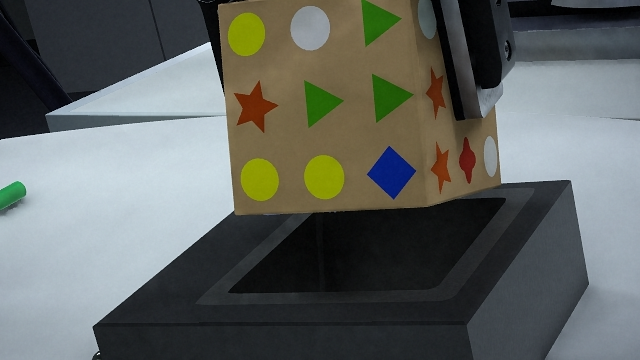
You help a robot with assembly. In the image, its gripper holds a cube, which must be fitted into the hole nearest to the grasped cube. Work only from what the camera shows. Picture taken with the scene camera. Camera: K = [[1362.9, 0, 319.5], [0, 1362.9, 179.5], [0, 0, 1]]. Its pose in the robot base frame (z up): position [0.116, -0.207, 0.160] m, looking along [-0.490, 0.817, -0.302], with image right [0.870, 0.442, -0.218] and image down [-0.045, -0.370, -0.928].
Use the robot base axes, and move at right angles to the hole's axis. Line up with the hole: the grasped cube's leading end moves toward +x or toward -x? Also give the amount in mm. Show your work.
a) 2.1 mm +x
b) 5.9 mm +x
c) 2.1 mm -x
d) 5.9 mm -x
Move to the right ≈ -2.8 mm, along [0.87, 0.49, 0.00]
Move away from the viewer ≈ -0.7 mm, along [-0.49, 0.87, 0.00]
x: -2.8 × 0.87 + -0.7 × -0.49 = -2.1 mm
=> c
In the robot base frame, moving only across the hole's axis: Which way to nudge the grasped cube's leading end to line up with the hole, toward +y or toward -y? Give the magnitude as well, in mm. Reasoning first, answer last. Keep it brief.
Move to the right ≈ -2.8 mm, along [0.87, 0.49, 0.00]
Move away from the viewer ≈ -0.7 mm, along [-0.49, 0.87, 0.00]
y: -2.8 × 0.49 + -0.7 × 0.87 = -2.0 mm
=> -y, 2.0 mm
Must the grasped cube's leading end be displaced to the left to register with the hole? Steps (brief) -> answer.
Leading end at (373, 203), hole at (371, 243)
Gap along the axis ≈ 10.7 mm
Pushed straight in, it lands at (381, 240)
Its miss has a component of 10.7 px to the right
Scale that way ≈ 3.76 px/mm
Offset = 10.7 / 3.76 = 2.8 mm
=> yes
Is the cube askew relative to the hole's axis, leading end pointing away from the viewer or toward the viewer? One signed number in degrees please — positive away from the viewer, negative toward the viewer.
-15
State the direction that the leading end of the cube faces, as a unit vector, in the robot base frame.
[0.02, -0.28, -0.96]
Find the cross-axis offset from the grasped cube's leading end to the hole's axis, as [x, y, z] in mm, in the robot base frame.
[-2.2, -2.0, 0.0]
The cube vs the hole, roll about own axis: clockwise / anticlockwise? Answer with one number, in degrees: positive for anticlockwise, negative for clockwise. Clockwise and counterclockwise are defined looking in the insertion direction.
1
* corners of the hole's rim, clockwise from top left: (224, 293), (320, 206), (510, 196), (434, 290)
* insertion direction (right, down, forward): [0.22, 0.93, 0.30]
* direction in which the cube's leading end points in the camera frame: [0.10, 0.99, 0.05]
